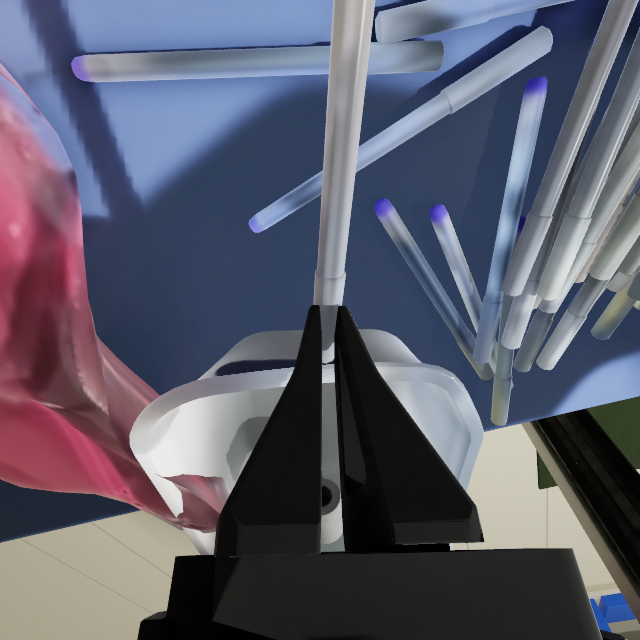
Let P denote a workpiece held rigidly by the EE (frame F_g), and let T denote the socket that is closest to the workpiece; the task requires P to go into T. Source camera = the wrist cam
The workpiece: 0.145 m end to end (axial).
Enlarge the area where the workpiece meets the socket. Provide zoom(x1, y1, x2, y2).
zoom(190, 240, 560, 610)
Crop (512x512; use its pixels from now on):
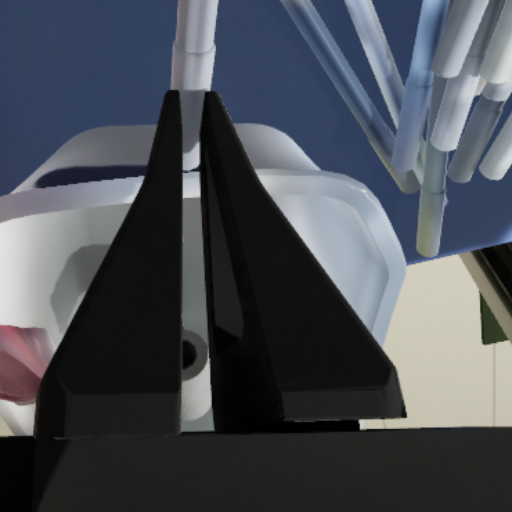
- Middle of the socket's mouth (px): (181, 354)
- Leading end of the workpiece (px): (184, 161)
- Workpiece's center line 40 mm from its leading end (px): (193, 51)
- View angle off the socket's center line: 30°
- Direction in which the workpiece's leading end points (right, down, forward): [-0.05, 0.76, 0.65]
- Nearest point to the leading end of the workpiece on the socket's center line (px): (146, 161)
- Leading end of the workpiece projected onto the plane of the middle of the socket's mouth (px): (208, 356)

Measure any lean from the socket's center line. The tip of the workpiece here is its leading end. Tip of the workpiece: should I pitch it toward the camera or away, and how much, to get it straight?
Toward, 7°

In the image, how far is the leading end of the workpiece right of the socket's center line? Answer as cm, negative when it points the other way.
1.13

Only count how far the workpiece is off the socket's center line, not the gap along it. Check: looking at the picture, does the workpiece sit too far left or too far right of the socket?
Too far right

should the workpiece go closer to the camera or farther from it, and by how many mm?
farther from the camera, 3.1 mm

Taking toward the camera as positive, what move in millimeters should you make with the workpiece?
-3.1 mm

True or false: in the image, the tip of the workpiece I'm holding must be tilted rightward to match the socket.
True
